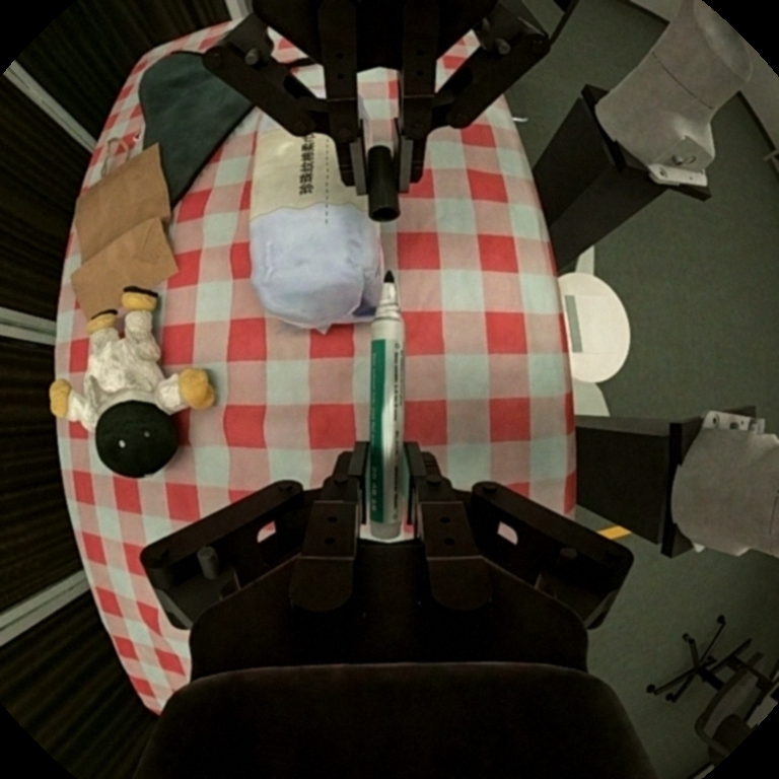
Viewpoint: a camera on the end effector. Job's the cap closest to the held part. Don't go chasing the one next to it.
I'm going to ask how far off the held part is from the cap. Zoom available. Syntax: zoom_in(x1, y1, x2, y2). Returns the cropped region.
zoom_in(300, 150, 490, 340)
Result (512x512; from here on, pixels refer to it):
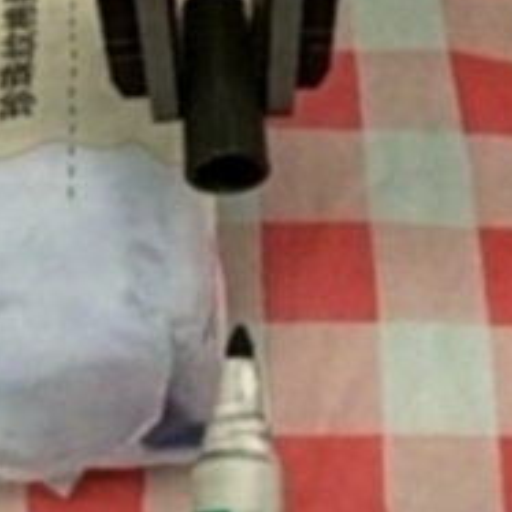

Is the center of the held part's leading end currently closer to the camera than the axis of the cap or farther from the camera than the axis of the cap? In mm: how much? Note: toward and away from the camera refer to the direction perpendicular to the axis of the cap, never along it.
3.0 mm farther

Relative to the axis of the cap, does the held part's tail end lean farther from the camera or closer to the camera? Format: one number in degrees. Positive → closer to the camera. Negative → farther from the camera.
0

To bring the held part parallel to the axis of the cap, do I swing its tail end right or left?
Right

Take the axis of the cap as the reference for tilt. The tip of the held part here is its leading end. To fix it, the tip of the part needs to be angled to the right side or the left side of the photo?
It needs to be angled to the left side.

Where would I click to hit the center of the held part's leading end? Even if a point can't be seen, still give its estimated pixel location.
[240, 325]

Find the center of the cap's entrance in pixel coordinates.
[227, 174]

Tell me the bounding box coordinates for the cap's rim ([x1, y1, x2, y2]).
[193, 157, 261, 190]

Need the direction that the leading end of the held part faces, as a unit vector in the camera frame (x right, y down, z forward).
[0.01, -1.00, 0.03]

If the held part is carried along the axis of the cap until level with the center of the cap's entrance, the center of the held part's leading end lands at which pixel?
[228, 182]

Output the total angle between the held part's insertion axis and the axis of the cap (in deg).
5
